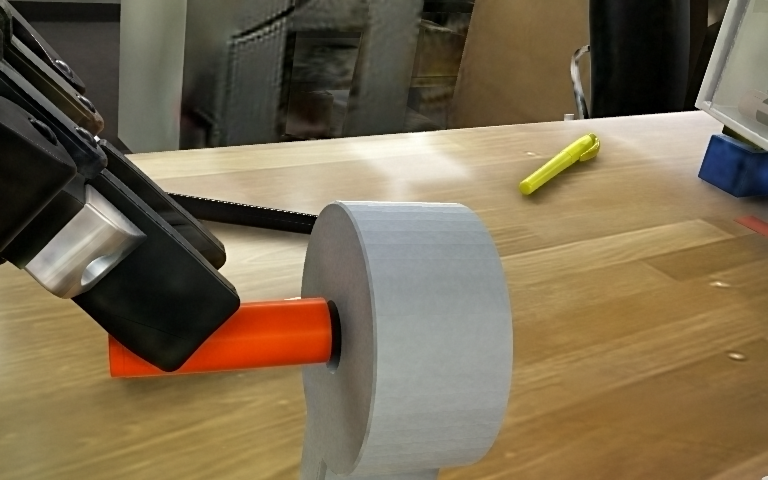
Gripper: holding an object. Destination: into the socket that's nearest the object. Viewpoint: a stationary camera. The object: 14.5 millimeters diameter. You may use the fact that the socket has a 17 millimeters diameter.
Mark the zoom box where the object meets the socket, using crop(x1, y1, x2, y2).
crop(170, 220, 380, 430)
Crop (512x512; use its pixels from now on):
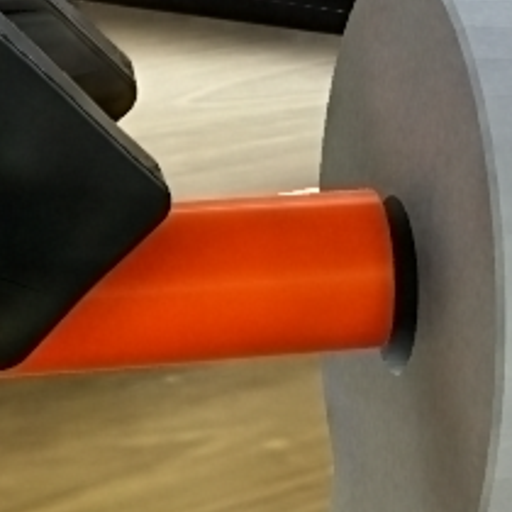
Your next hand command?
Tilt the object's rear end 2° up in the image and 3° towards the camera, pivoting on its leading end. Shift the object 1.6 mm down in the image and 7.8 mm away from the camera. Then slide it straight in.
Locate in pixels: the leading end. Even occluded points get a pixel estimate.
[377, 267]
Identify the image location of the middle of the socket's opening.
[393, 284]
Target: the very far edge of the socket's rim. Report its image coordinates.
[370, 284]
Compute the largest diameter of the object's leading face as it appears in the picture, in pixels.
158 px
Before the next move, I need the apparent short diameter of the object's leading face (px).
33 px
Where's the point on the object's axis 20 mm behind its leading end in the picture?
[158, 284]
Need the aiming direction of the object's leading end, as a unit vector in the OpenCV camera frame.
[0.96, -0.04, 0.28]
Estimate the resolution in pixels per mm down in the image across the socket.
10.5
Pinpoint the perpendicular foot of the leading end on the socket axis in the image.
[356, 285]
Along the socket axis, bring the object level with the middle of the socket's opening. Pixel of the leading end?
[415, 266]
